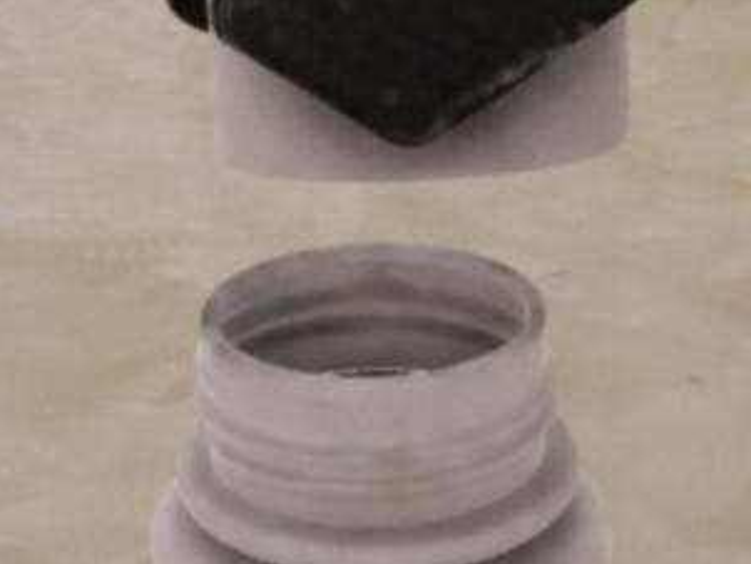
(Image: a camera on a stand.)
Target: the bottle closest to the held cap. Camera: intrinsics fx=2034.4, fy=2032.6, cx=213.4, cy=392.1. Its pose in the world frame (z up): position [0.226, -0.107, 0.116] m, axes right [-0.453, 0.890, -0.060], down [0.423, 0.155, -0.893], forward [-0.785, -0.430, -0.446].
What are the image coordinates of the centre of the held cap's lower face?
[421, 146]
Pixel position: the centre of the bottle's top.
[371, 306]
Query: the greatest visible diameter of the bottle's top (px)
343 px
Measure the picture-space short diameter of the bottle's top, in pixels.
142 px
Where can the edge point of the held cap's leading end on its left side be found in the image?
[216, 157]
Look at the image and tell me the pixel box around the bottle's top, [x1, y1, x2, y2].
[201, 241, 543, 383]
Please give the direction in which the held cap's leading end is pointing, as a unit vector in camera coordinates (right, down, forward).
[0.07, 0.96, 0.27]
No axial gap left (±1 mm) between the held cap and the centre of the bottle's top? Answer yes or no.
No
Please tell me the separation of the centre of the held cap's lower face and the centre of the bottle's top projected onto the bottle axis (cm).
1.0 cm
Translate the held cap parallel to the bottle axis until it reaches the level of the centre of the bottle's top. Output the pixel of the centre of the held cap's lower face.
[423, 282]
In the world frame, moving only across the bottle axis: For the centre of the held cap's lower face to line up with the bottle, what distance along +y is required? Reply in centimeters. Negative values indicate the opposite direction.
-0.2
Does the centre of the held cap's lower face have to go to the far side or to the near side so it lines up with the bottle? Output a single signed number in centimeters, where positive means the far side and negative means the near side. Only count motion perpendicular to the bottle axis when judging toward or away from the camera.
-0.4
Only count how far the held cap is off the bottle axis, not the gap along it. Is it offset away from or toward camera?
Away
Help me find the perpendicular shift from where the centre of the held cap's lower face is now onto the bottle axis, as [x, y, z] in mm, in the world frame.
[5.1, -1.8, 0.0]
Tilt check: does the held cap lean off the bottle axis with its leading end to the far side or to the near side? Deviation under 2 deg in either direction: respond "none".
Near side
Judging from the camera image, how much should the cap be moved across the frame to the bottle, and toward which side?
4 mm toward the left
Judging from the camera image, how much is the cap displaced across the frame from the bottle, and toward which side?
4 mm toward the right
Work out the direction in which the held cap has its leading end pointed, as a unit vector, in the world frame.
[0.17, 0.09, -0.98]
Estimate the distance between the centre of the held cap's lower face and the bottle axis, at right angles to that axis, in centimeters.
0.5 cm
